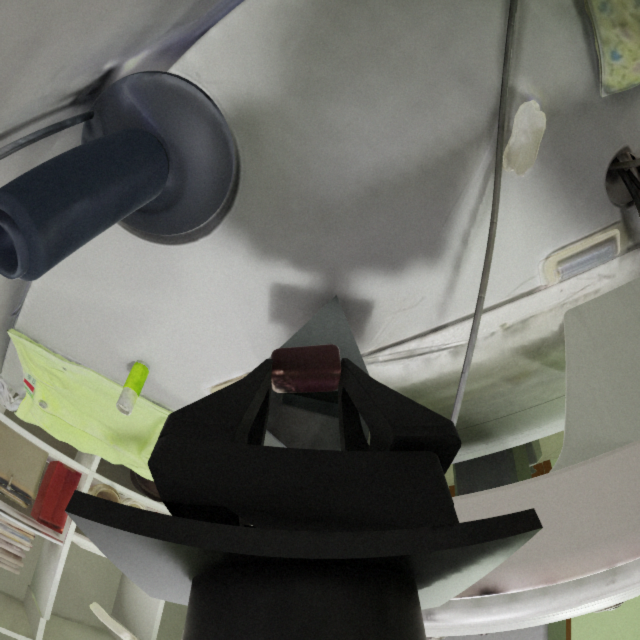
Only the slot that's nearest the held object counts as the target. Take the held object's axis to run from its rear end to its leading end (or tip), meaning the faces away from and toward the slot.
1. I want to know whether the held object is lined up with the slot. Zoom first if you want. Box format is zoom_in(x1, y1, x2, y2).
zoom_in(230, 290, 410, 470)
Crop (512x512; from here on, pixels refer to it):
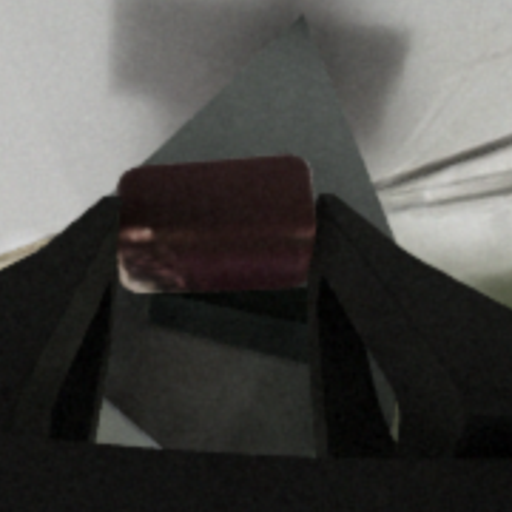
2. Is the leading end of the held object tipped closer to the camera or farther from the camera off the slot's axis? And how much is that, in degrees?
farther, 10 deg
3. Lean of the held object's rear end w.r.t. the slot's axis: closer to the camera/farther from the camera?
closer
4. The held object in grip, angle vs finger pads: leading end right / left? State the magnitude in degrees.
right, 8 deg
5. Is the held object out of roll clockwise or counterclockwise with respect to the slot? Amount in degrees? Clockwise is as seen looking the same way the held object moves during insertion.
counterclockwise, 13 deg
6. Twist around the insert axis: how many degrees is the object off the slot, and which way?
13°, counterclockwise
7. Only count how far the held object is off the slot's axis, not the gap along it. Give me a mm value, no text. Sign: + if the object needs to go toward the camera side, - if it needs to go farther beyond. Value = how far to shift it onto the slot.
1.0
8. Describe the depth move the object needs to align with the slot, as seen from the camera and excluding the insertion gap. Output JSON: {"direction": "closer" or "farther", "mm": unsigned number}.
{"direction": "closer", "mm": 1.0}
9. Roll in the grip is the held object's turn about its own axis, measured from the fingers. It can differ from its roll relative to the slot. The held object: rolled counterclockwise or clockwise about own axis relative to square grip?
counterclockwise
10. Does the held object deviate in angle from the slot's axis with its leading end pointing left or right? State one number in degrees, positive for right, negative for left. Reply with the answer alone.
9
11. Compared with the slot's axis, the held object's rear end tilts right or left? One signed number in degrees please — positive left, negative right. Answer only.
9
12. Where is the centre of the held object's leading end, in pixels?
(213, 258)
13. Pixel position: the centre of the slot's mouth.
(240, 310)
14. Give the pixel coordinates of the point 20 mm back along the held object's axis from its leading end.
(205, 201)
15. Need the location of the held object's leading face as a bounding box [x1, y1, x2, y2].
[124, 218, 306, 300]
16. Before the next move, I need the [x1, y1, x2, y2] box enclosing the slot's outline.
[139, 253, 335, 367]
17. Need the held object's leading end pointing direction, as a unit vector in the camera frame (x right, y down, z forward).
[0.03, 0.60, 0.80]
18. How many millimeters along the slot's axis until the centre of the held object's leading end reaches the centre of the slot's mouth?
12.8 mm
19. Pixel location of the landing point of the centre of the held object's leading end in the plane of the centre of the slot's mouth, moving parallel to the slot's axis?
(205, 297)
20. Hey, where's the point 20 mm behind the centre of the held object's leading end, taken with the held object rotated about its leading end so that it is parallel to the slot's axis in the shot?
(228, 188)
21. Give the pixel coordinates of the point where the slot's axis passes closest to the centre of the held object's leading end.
(250, 272)
